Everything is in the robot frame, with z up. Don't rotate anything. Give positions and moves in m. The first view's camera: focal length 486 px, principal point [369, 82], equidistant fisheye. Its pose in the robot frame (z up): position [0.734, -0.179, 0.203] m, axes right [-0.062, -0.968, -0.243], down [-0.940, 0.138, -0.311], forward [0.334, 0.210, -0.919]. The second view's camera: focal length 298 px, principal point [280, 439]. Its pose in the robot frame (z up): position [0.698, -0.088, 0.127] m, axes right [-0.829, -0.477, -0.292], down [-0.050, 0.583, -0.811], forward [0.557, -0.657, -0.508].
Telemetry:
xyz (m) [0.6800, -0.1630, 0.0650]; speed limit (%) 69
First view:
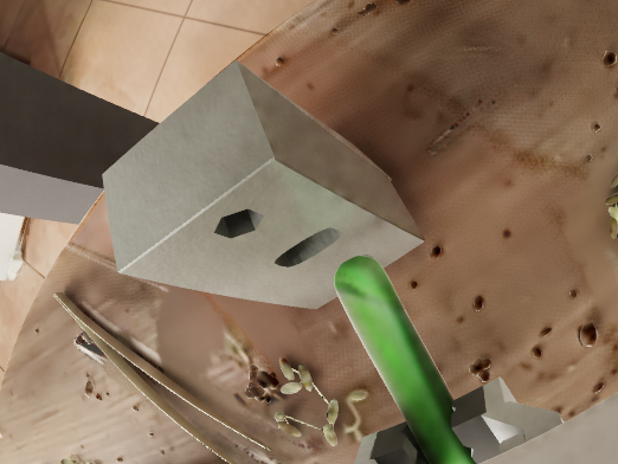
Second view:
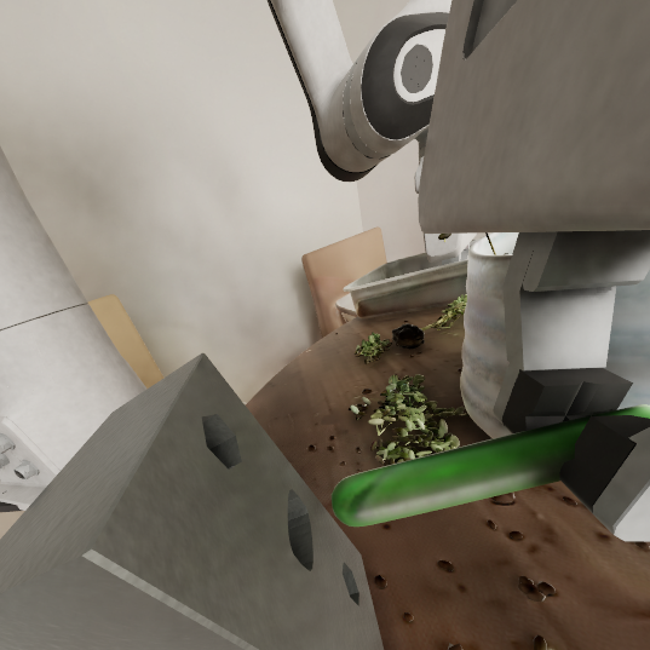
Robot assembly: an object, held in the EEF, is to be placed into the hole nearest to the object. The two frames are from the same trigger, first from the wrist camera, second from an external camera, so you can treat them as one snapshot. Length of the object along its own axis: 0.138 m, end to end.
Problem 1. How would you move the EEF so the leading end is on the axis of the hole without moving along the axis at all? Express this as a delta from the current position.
[-0.0028, 0.0079, 0.0049]
